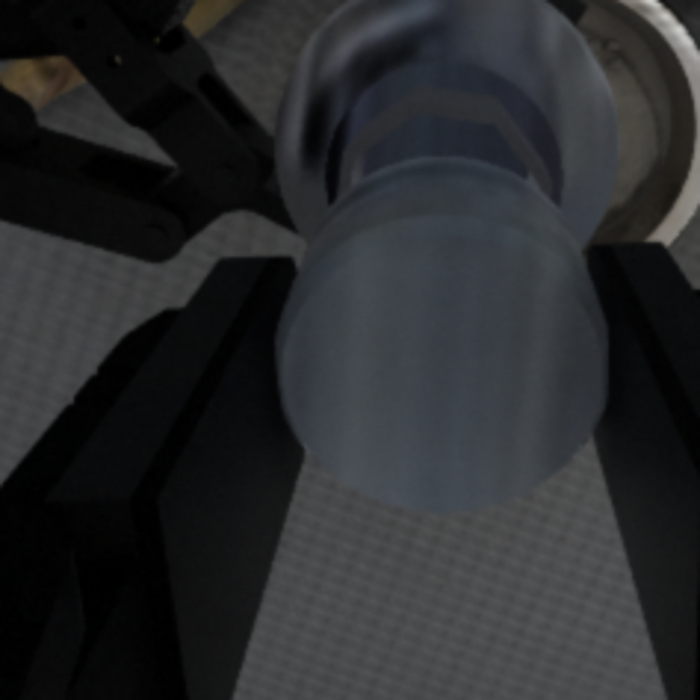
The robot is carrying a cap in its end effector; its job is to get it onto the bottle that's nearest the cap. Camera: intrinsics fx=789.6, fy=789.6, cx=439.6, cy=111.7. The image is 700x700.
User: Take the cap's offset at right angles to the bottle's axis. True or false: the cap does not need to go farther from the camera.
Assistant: True

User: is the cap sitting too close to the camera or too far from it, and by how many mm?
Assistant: too far from the camera, 7.7 mm

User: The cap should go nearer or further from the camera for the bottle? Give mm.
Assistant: Nearer, 7.7 mm.

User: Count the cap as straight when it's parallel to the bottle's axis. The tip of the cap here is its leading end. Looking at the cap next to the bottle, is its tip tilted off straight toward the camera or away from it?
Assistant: Its tip is tilted off toward the camera.

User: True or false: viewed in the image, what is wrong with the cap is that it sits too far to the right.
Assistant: True
